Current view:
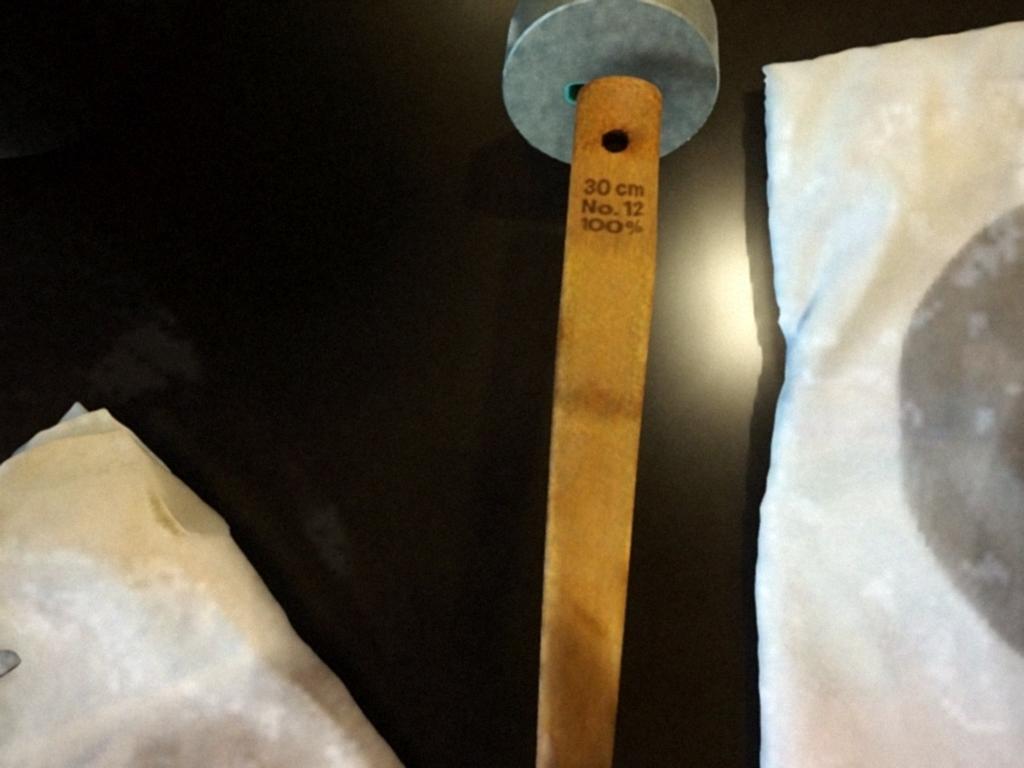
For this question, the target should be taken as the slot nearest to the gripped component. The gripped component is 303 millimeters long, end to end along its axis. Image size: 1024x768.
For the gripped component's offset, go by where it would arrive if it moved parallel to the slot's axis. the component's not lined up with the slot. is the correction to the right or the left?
to the left
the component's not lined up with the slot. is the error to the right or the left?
to the right
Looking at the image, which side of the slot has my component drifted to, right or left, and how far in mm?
Right, 3.0 mm
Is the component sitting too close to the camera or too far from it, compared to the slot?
Too close
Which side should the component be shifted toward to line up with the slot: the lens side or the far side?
the far side
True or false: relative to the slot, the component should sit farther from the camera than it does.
True
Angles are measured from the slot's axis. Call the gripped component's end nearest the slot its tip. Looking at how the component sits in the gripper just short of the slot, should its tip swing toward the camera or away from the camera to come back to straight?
Its tip should swing 7° away from the camera.
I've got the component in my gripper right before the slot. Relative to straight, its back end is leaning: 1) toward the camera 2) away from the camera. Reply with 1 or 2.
2
